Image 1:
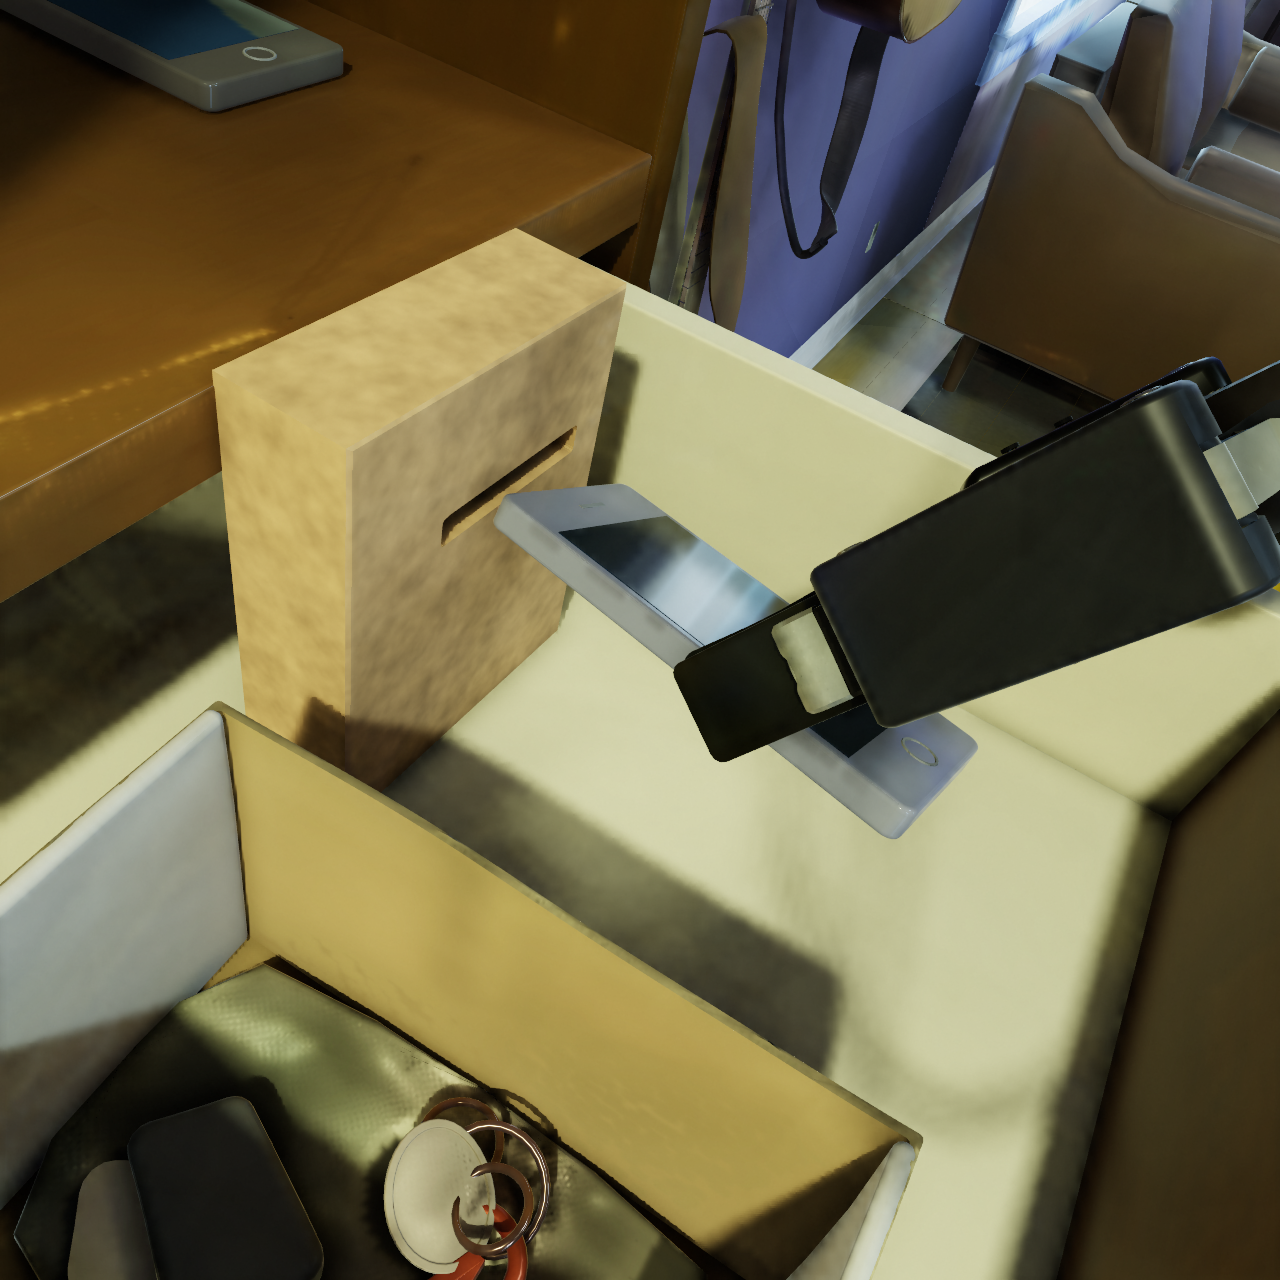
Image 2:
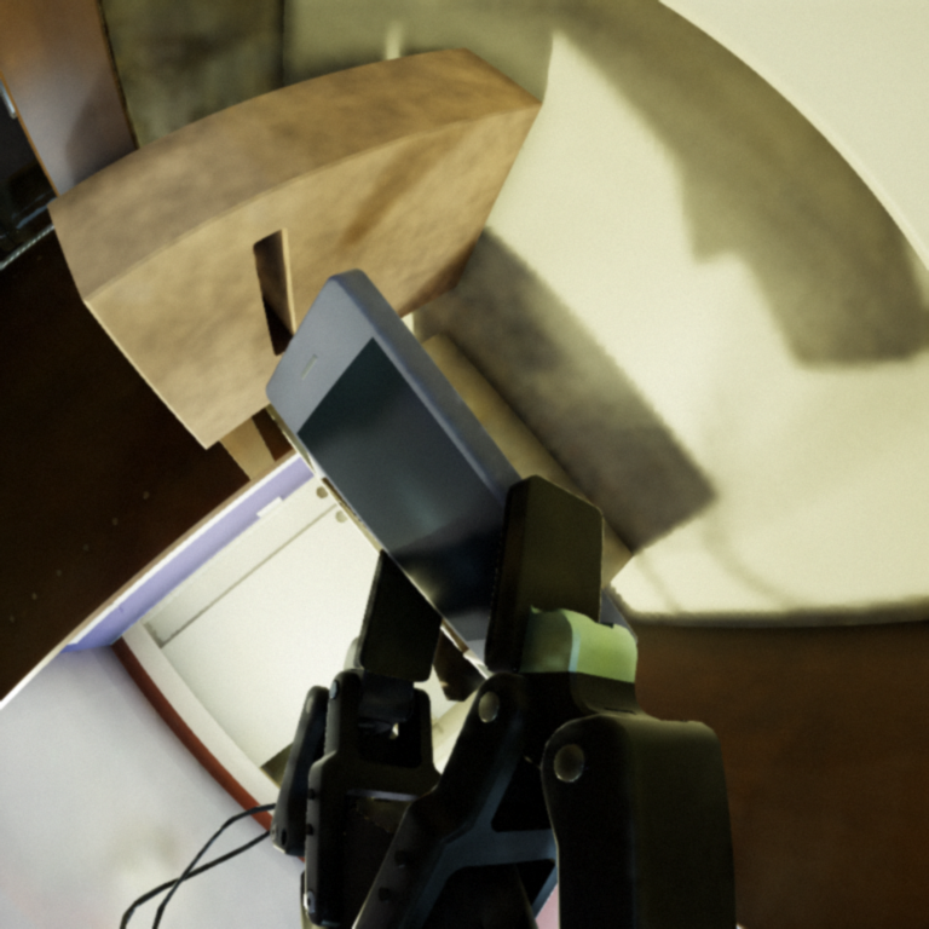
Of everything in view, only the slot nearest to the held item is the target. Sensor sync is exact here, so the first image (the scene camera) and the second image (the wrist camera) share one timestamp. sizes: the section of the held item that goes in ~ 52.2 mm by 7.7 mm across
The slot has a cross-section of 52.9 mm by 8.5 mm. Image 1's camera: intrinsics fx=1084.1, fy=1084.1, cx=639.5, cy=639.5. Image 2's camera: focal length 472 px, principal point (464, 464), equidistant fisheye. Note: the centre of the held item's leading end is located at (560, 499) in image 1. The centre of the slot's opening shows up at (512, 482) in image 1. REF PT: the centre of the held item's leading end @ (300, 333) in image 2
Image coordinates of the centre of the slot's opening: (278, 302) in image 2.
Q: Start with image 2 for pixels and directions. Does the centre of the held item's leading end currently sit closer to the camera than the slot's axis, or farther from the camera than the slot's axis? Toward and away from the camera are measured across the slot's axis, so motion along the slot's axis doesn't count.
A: Closer

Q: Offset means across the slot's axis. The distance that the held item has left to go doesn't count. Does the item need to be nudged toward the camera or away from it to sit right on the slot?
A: Away from it

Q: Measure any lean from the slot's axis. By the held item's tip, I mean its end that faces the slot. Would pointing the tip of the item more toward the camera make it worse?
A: Yes

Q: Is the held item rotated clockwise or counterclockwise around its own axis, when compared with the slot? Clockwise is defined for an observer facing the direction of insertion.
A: Clockwise

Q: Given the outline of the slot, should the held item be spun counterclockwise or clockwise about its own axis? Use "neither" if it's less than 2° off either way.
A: Counterclockwise

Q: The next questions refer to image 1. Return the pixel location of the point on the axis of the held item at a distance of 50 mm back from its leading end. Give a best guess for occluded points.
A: (721, 621)

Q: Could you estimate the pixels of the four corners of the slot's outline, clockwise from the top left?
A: (443, 519), (577, 423), (572, 450), (440, 548)

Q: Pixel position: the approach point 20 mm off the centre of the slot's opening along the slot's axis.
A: (581, 521)

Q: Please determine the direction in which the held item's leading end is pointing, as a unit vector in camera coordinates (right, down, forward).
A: [-0.74, -0.59, 0.34]

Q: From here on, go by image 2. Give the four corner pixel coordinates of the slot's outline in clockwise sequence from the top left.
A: (252, 244), (286, 226), (297, 342), (275, 357)

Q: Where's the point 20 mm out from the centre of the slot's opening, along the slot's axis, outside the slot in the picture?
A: (321, 358)

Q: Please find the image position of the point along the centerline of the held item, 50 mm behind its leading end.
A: (425, 497)

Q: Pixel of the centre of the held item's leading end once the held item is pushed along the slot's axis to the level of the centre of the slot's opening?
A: (274, 299)

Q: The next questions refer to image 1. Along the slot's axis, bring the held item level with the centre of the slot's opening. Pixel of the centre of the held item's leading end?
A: (518, 475)

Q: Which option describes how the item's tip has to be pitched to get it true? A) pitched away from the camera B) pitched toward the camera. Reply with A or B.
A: B

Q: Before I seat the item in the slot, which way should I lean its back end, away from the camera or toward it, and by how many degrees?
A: Away from the camera, by 5.6 degrees.
